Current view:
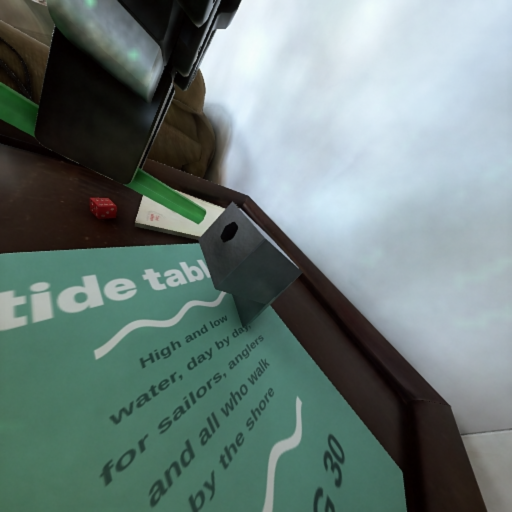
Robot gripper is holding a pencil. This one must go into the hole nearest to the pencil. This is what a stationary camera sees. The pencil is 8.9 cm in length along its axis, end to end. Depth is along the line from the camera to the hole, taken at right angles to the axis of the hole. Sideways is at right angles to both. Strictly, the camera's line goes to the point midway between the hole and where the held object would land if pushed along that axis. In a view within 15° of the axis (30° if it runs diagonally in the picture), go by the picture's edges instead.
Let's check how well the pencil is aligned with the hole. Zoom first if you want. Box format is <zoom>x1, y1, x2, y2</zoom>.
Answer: <zoom>120, 160, 280, 320</zoom>
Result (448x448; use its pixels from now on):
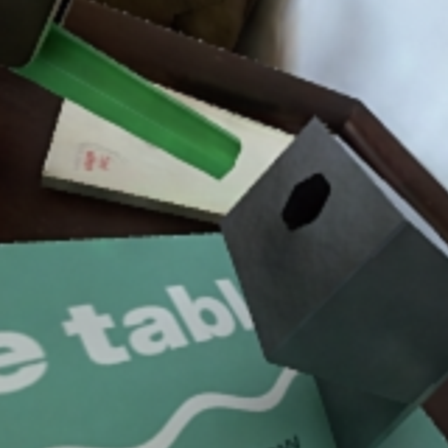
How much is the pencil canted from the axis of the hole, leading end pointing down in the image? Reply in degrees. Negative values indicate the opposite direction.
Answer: -5.3
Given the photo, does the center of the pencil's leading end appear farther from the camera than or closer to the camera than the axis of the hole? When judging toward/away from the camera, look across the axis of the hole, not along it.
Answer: farther
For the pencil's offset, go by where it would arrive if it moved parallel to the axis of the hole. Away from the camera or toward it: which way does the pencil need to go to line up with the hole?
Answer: toward
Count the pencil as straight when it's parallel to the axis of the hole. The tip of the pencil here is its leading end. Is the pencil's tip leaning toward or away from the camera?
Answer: It's leaning toward the camera.
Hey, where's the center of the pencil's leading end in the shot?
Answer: (230, 159)
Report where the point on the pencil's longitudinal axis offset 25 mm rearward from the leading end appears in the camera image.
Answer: (77, 71)
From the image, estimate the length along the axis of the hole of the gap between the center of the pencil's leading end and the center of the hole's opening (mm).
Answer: 11.4 mm
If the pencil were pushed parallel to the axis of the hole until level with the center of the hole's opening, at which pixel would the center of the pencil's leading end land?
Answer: (275, 191)
